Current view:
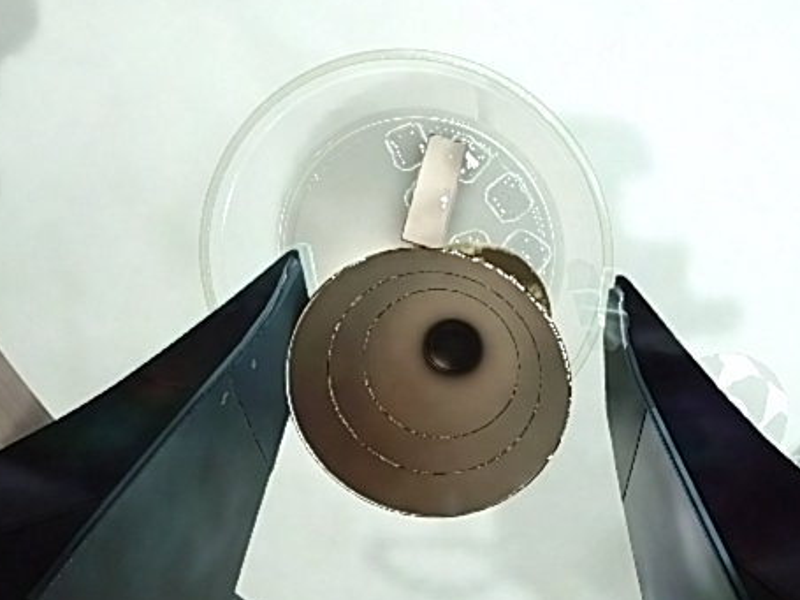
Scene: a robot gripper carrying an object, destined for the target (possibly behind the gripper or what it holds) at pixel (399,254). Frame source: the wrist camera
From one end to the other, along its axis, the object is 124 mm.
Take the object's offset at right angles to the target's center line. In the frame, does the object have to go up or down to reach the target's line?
It has to go up in the frame.
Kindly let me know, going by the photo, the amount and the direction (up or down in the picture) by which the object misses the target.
Down, 20.6 mm
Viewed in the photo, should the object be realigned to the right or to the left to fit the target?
Left
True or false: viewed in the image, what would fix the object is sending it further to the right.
False
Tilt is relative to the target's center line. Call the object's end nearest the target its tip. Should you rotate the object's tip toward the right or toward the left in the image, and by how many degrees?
Toward the left, 4°
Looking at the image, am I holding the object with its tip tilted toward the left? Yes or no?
No
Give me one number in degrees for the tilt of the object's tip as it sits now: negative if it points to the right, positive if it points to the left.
-4°
